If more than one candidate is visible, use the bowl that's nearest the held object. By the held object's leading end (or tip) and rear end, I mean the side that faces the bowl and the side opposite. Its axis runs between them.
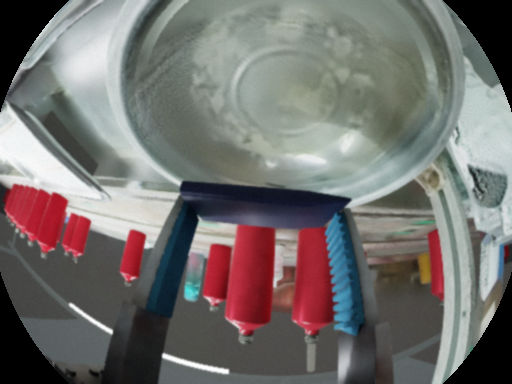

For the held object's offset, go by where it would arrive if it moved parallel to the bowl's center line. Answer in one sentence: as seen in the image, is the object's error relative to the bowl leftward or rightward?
Its error is leftward.
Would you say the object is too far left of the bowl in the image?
Yes
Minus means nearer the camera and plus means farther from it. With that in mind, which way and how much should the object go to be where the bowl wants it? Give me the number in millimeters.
+3.0 mm
